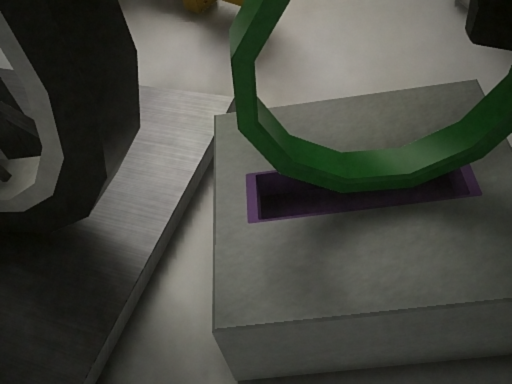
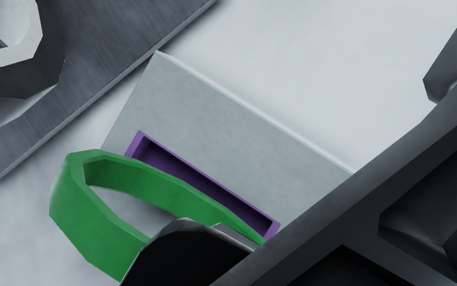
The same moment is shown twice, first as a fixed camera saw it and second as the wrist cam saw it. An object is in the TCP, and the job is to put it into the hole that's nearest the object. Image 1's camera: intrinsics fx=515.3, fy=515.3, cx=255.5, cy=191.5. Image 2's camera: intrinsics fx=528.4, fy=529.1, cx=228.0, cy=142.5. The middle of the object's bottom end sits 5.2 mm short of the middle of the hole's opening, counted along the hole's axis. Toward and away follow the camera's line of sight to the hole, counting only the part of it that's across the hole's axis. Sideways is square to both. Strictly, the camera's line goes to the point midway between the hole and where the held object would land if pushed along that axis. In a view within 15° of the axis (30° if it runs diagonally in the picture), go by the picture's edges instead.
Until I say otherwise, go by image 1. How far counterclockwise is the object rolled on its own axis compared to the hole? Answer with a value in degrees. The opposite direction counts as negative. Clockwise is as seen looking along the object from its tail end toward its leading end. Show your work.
Across its leading end, its midline runs from [329, 178] to [415, 171]
Matched to the hole, that would run from [329, 177] to [416, 171]
So it's rolled about 1° counterclockwise
=> 1
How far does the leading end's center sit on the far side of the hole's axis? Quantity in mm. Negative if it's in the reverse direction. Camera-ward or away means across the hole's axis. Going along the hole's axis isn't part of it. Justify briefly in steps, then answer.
Image 1: leading end at [372, 174], hole at [357, 184]
Image 2: leading end at [197, 207], hole at [195, 196]
Let g be the gap along the axis, d the offset away from image 1's camera, and s the offset to the right in image 1
s ≈ 4.2 mm
In image 1 it looks 2.7 mm out along the axis: 0.64 g + 0.77 d - 0.02 s = 2.7
In image 2 it looks 0.8 mm out along the axis: 0.31 g - 0.87 d - 0.38 s = 0.8
Solving: g = 5.4 mm, d = -0.8 mm
=> -0.8
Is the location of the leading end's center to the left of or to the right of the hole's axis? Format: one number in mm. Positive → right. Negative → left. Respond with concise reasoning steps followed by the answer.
Leading end at [372, 174], hole at [357, 184]
Gap along the axis ≈ 5.2 mm
Pushed straight in, it lands at [371, 186]
Its miss has a component of 14.6 px right
Scale that way ≈ 3.48 px/mm
Offset = 14.6 / 3.48 = 4.2 mm
=> 4.2
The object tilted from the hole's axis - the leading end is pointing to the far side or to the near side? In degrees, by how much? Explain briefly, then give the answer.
If it were straight, the object would be seen about 41° from end-on
It's seen about 43° from end-on
Its tail end leans 43 - 41 = 2° to the far side, so its leading end points to the near side
=> 2 degrees to the near side
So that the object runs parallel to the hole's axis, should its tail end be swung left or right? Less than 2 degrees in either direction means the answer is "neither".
left
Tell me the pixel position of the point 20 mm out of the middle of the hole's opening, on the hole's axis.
[358, 135]
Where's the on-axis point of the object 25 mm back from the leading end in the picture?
[384, 106]
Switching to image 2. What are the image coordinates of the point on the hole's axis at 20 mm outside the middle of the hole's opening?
[178, 203]
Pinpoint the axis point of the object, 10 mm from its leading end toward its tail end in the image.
[191, 212]
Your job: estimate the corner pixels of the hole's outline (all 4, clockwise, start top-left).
[143, 135], [273, 221], [248, 260], [122, 173]
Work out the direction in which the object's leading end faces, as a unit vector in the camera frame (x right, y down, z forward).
[0.15, -0.06, 0.99]
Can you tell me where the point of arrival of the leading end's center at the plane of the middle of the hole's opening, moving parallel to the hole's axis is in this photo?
[201, 205]
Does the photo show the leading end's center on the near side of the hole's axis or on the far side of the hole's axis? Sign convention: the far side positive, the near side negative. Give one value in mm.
-0.8
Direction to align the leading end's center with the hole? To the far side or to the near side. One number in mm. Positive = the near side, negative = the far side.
-0.8
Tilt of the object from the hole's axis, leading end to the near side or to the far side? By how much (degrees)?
3 degrees to the far side
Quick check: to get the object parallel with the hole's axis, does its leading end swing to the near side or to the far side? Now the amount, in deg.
3 degrees to the near side
